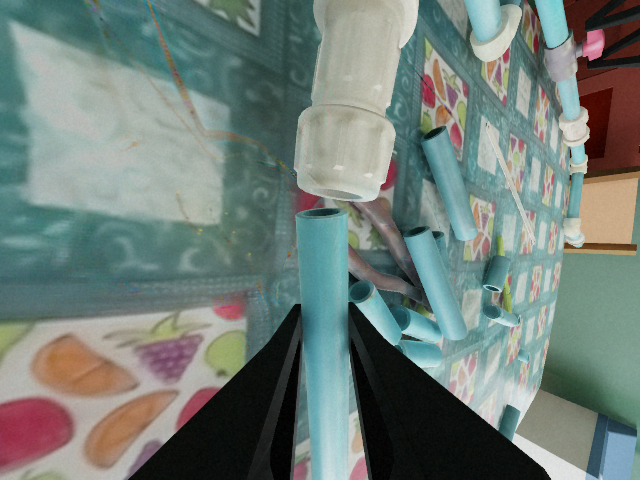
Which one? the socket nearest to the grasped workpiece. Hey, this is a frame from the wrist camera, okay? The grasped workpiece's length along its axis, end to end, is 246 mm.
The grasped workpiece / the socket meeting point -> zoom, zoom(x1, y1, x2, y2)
zoom(190, 140, 530, 480)
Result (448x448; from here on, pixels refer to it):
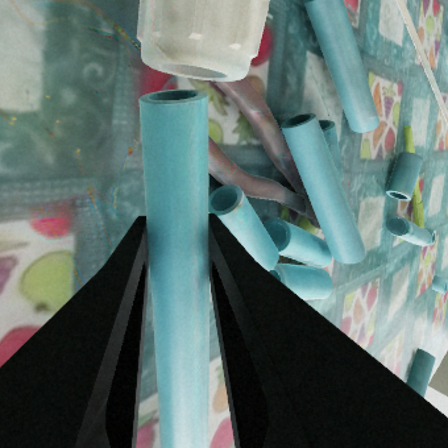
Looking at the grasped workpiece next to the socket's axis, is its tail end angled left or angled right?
Right
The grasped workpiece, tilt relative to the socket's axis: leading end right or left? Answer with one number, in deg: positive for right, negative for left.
-11
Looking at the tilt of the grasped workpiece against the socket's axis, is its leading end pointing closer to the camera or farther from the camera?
Closer
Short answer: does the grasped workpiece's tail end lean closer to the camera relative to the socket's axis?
No
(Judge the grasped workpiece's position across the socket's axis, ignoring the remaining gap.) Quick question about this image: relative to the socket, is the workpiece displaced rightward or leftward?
It's displaced leftward.
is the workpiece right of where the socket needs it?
no
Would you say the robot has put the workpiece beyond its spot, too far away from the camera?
No
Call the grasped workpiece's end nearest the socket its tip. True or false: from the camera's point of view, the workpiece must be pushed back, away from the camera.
True
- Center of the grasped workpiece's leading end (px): [173, 93]
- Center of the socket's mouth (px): [193, 71]
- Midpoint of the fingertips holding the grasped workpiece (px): [176, 227]
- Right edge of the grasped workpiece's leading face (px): [208, 92]
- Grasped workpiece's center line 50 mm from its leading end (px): [177, 236]
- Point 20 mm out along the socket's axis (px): [183, 131]
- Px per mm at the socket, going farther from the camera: 0.5
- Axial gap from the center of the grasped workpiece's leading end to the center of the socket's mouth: 8.6 mm
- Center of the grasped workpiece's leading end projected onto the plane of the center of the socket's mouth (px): [178, 64]
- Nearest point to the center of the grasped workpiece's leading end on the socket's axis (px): [188, 97]
